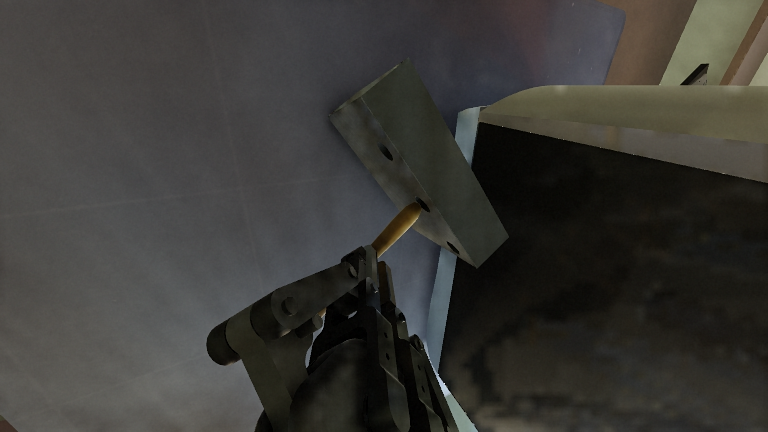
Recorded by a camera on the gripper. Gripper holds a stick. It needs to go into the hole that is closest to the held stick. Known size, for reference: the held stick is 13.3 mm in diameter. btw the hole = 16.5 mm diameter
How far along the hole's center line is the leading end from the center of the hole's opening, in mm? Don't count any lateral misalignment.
2.1 mm
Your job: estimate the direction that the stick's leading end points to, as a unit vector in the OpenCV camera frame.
[0.67, -0.67, 0.33]
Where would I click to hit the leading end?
(418, 204)
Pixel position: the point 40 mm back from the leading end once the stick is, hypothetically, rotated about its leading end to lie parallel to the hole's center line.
(380, 240)
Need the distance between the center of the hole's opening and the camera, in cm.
20.6 cm
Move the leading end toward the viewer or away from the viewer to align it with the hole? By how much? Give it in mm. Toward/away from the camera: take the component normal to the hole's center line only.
Hard to tell from this view: somewhere between 6.0 mm toward and 7.0 mm away. A closer look or another angle would help.
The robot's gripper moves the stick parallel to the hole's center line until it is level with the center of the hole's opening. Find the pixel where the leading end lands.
(420, 202)
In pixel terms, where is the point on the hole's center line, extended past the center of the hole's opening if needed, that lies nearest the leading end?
(420, 206)
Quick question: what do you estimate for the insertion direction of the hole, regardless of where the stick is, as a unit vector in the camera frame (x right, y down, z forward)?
[0.74, -0.66, 0.12]
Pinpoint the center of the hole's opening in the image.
(422, 204)
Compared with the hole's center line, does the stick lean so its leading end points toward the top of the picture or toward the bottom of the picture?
Up
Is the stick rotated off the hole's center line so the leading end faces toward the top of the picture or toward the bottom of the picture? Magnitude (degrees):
Up, 4°
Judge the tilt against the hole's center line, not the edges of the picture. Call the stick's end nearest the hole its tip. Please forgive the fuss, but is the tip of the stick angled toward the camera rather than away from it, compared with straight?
No
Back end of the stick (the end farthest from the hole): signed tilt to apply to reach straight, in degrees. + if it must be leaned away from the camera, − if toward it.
12°
